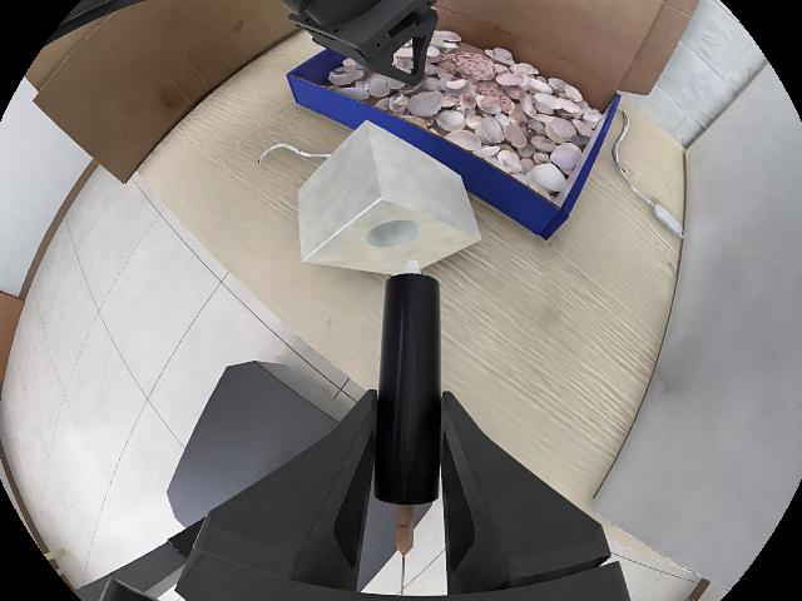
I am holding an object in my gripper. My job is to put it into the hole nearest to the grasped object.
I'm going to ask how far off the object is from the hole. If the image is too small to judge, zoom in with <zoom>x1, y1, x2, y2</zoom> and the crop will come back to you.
<zoom>270, 170, 570, 470</zoom>
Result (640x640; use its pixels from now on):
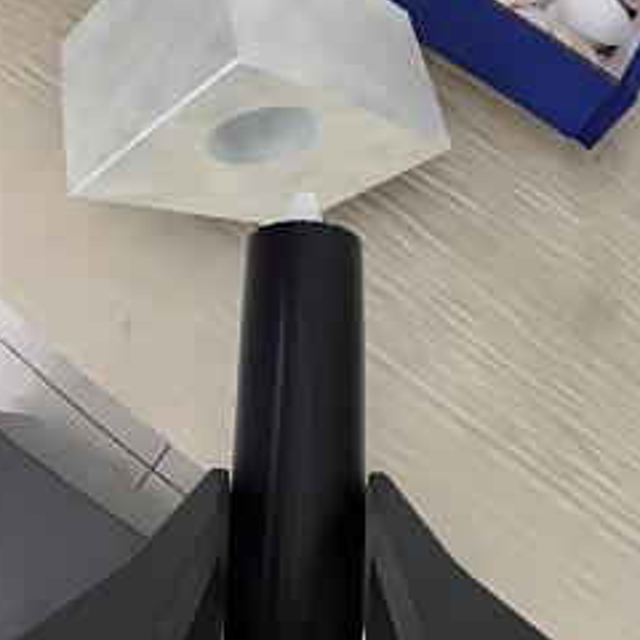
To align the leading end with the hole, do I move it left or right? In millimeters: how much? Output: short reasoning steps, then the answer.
Leading end at (305, 197), hole at (265, 137)
Gap along the axis ≈ 16.1 mm
Pushed straight in, it lands at (290, 129)
Its miss has a component of 25.8 px right
Scale that way ≈ 4.59 px/mm
Offset = 25.8 / 4.59 = 5.6 mm
So: Left, 5.6 mm
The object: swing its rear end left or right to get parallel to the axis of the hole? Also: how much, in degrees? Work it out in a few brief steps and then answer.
Leading end at (305, 197)
50 mm back along its center line: (299, 440)
If it were straight, that would be at (356, 438)
The difference has a component of 54.7 px left
At about 5.38 px/mm, that's 54.7 / 5.38 = 10.2 mm
Its rear end leans asin(10.2 / 50) = 12° that way, so its leading end points right
So: Right, 12 degrees
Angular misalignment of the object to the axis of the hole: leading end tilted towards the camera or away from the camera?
Away
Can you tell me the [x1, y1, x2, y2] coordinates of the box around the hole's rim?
[205, 106, 325, 164]
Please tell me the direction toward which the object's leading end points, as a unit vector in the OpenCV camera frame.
[0.03, -0.91, 0.40]
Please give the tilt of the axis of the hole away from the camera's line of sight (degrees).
63 degrees
